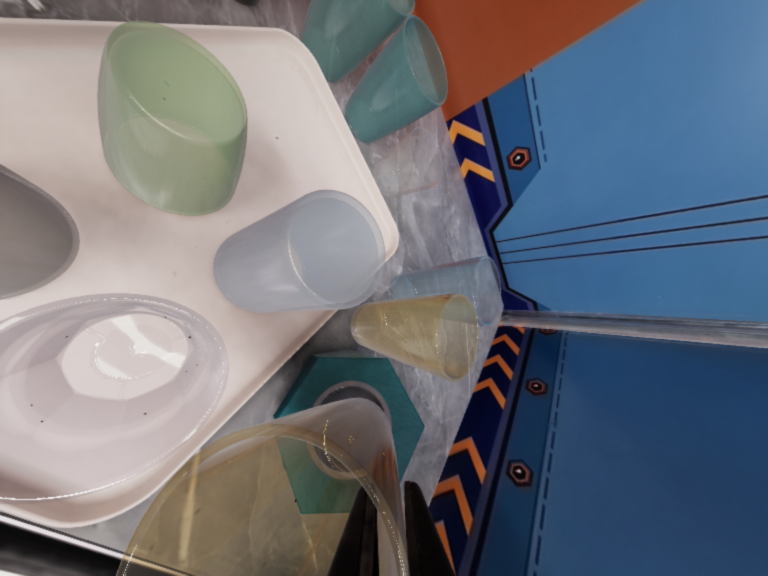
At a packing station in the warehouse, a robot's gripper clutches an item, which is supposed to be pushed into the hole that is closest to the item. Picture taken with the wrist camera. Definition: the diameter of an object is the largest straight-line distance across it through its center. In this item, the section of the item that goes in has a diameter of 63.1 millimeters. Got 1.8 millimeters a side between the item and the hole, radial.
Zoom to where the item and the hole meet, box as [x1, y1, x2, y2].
[170, 256, 490, 576]
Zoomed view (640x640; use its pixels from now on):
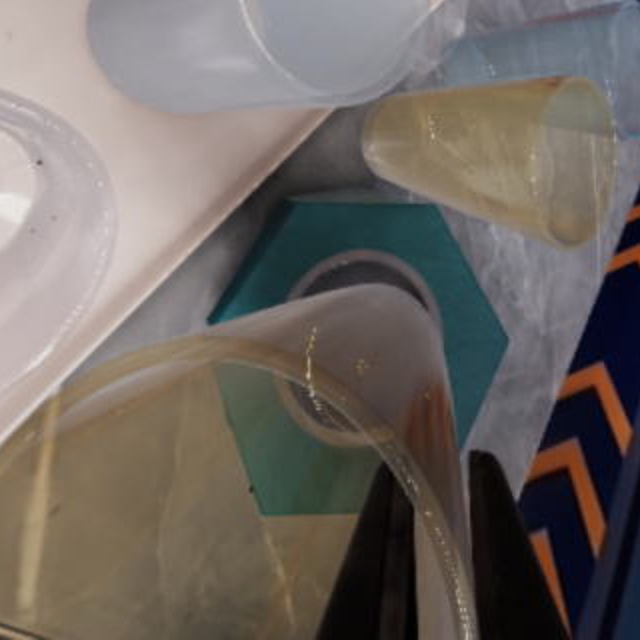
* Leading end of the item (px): (374, 359)
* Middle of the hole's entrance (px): (359, 341)
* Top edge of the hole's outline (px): (363, 260)
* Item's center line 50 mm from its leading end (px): (343, 410)
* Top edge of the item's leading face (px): (376, 282)
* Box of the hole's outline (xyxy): [283, 260, 433, 433]
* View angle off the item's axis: 19°
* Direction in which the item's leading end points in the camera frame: [0.09, 0.30, 0.95]
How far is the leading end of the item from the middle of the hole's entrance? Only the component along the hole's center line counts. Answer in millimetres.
Unclear when looking along the axis: roughly 0 to 21 mm. A side view would help.
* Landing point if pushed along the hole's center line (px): (375, 355)
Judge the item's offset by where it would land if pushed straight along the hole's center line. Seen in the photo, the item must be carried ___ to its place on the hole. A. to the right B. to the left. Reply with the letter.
B
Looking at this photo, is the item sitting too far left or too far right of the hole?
It's sitting too far right.
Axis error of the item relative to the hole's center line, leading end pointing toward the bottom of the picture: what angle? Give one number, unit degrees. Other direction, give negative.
-6
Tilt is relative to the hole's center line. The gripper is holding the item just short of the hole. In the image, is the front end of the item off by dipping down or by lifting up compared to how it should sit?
up
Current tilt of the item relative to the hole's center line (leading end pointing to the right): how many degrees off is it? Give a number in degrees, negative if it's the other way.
9
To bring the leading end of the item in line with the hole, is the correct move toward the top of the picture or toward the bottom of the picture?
Up
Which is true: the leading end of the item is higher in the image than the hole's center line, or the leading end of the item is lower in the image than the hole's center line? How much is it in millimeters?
Lower, 5.4 mm
